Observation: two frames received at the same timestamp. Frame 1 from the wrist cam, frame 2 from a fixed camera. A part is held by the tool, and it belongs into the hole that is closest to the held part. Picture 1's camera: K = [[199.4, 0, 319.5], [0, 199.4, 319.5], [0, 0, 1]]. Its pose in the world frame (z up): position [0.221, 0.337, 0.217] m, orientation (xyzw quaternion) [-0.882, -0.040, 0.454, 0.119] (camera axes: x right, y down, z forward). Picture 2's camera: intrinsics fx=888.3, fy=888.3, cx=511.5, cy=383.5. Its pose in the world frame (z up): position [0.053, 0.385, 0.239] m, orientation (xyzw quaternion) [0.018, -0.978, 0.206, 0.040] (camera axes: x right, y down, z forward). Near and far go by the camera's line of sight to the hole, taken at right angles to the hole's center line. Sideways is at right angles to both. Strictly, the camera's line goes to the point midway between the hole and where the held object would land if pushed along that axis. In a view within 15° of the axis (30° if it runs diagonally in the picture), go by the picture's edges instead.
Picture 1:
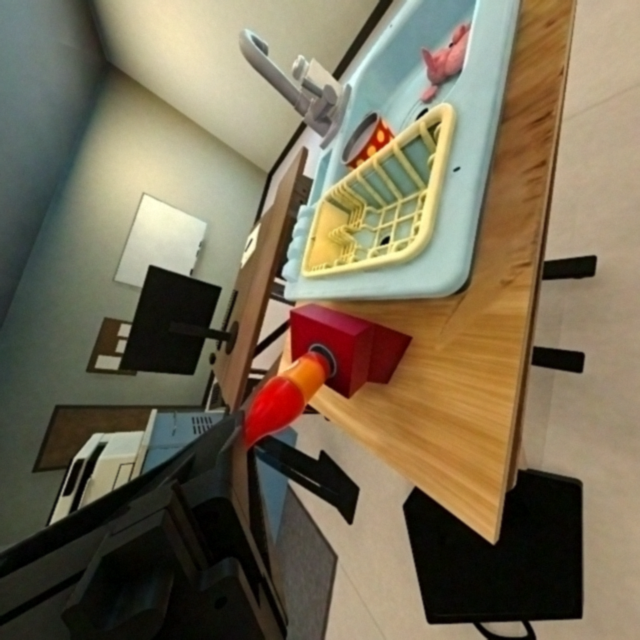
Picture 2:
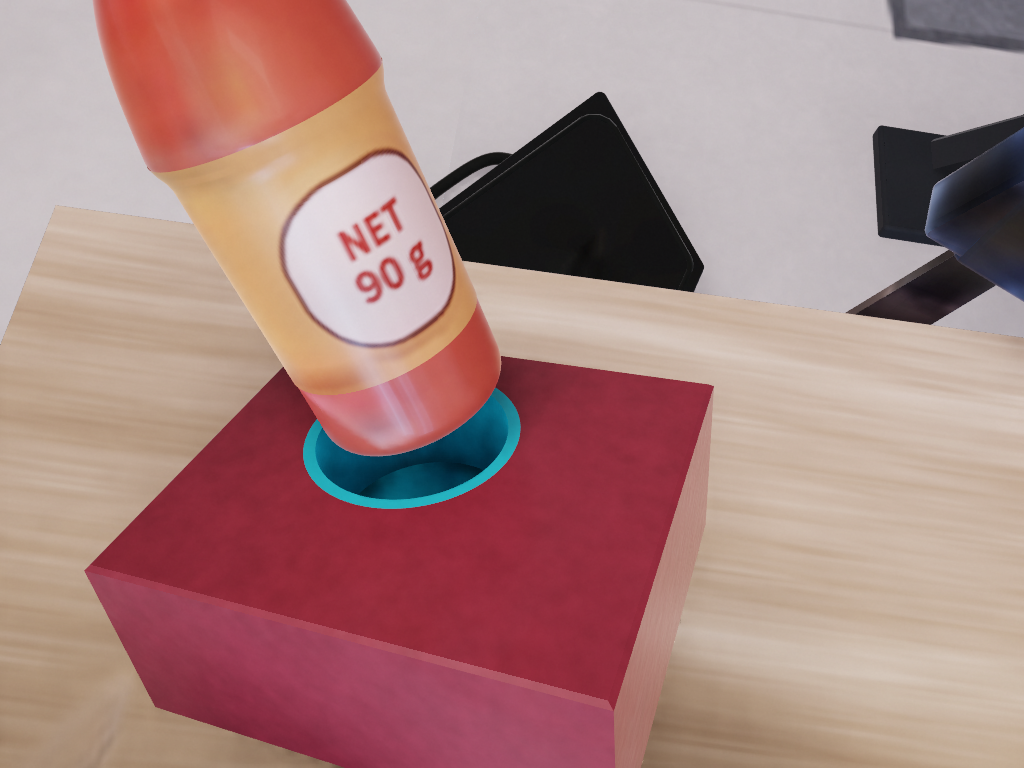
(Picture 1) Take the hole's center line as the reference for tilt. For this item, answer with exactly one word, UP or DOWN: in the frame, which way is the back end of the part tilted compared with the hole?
DOWN
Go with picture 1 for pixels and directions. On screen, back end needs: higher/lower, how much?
Higher, 8°
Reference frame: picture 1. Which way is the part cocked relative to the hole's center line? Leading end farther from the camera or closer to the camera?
farther
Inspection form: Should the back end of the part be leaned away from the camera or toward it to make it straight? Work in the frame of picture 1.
The back end should be leaned 14° away from the camera.
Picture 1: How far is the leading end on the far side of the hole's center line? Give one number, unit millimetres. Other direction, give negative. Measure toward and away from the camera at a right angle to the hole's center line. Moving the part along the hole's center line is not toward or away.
+3
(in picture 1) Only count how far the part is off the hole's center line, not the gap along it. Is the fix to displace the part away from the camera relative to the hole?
No
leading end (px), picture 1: [316, 365]
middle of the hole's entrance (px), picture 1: [321, 361]
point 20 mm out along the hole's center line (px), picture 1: [307, 370]
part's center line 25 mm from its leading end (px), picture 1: [303, 378]
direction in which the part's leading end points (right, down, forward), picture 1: [0.45, -0.27, 0.85]
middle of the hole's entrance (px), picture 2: [412, 433]
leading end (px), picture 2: [420, 402]
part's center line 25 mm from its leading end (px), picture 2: [355, 279]
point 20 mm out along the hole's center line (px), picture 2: [393, 336]
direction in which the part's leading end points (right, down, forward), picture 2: [0.35, 0.77, 0.53]
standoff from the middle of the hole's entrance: 5 mm
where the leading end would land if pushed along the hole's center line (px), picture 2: [424, 426]
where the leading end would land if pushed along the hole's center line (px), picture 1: [320, 362]
